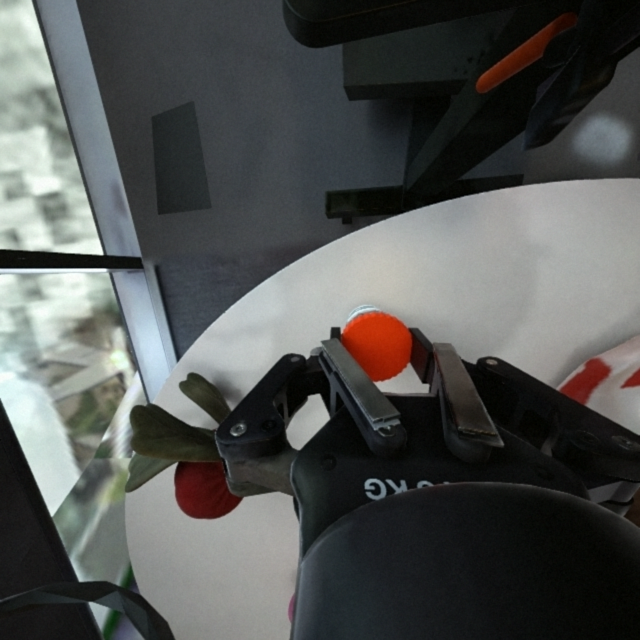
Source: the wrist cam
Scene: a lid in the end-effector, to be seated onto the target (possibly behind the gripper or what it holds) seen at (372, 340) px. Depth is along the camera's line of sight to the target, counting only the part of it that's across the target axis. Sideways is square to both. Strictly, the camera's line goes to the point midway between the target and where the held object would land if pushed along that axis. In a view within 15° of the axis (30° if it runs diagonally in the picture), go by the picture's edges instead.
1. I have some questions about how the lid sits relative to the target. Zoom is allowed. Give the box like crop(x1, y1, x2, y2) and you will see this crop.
crop(330, 270, 440, 380)
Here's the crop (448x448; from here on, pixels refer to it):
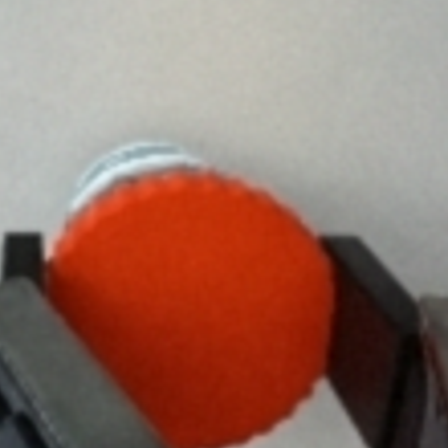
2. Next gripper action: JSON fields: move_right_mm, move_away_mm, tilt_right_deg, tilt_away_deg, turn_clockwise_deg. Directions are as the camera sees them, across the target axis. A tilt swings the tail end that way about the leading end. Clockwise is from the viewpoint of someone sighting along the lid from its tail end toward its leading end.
{"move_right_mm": 0.1, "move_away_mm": -2.1, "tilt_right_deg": -2, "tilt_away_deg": -6, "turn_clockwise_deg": 0}
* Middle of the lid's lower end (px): (179, 309)
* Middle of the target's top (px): (172, 287)
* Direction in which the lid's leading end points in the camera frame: [0.05, -0.31, 0.95]
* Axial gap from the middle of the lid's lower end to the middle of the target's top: 6.7 mm
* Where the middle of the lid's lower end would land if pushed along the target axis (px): (175, 297)
